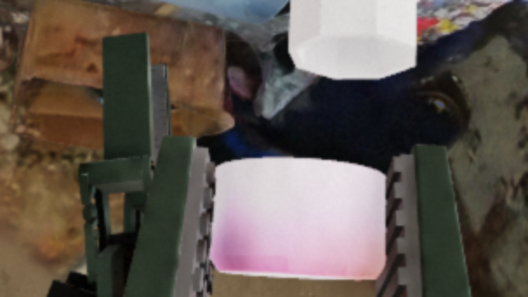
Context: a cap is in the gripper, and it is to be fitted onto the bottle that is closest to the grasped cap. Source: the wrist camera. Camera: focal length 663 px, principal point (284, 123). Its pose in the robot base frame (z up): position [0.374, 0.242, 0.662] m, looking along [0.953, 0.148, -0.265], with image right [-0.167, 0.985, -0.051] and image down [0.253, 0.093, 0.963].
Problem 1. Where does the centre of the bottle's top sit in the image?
(352, 58)
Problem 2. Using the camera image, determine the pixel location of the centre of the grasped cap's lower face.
(300, 175)
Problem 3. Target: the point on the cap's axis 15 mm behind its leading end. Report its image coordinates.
(296, 269)
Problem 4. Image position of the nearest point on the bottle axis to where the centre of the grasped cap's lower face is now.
(349, 177)
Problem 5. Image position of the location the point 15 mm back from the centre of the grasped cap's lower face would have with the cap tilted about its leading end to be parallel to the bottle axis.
(296, 269)
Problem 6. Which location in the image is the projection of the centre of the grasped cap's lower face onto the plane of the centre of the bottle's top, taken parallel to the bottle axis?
(306, 55)
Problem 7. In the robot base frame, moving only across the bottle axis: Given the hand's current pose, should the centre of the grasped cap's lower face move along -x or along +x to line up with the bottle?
-x
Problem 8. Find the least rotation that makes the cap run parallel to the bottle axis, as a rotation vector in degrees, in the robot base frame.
[0, 0, 0]
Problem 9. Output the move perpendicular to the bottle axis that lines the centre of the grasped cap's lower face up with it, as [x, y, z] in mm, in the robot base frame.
[-1.2, 7.9, 0.0]
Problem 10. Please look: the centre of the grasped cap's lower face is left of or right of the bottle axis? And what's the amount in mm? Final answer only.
left, 7.9 mm
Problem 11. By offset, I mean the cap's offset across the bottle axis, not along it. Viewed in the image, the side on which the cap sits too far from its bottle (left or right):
Left
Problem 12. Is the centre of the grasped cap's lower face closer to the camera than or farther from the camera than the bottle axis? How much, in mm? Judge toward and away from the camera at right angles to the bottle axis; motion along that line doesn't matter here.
closer, 0.5 mm
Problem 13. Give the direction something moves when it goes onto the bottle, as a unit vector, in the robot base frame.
[0.00, 0.00, -1.00]
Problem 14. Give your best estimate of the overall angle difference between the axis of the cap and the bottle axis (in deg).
0°
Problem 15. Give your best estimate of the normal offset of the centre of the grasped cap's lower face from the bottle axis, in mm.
8.0 mm
